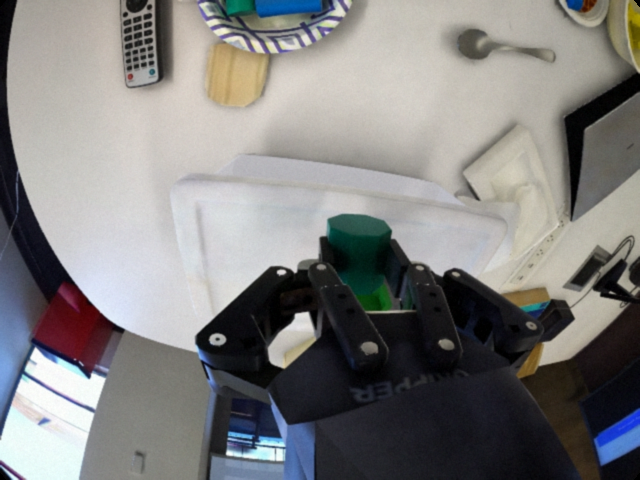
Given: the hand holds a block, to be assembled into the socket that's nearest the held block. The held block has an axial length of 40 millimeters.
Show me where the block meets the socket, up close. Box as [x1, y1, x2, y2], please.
[260, 220, 440, 400]
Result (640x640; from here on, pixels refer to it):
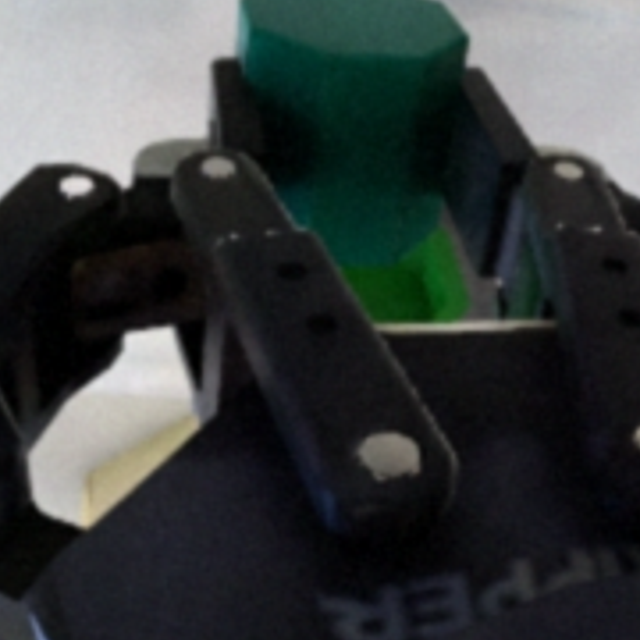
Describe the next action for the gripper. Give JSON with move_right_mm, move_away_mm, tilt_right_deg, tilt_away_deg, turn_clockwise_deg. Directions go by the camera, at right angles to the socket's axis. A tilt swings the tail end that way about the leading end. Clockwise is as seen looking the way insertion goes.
{"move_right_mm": 3.5, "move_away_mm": -3.8, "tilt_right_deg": -2, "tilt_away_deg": -15, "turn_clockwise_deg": 0}
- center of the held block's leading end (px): (330, 211)
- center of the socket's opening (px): (342, 277)
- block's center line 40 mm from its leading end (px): (353, 12)
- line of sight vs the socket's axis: 39°
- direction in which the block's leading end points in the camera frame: [-0.05, 0.91, 0.41]
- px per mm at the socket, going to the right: 5.1
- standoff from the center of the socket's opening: 0.0146 m
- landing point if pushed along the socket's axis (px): (326, 260)
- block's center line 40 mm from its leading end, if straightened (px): (344, 42)
